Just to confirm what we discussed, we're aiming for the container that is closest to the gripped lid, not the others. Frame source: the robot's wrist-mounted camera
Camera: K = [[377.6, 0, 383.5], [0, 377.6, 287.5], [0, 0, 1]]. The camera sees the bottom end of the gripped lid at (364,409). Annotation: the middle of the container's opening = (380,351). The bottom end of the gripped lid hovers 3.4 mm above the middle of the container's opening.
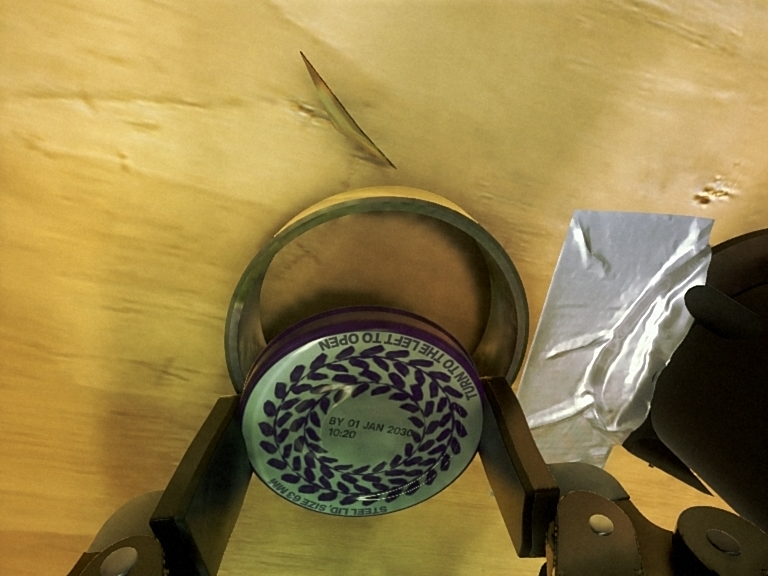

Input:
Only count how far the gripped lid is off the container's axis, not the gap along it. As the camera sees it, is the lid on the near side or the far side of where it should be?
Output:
the far side
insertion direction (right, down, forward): [-0.08, -0.40, 0.91]
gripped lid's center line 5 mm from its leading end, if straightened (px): (365,422)
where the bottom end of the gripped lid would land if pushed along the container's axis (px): (364,401)
